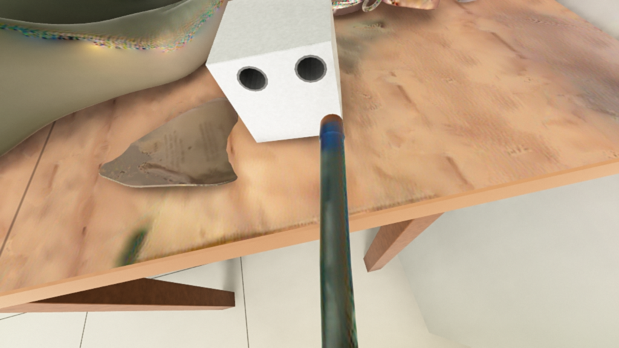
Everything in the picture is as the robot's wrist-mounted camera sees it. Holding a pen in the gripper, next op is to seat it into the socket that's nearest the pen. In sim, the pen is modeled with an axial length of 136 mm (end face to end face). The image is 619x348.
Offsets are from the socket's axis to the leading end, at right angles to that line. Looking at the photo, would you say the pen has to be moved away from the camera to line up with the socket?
Yes

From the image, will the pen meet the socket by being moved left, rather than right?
Yes

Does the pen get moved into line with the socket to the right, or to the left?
left

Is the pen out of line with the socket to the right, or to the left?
right
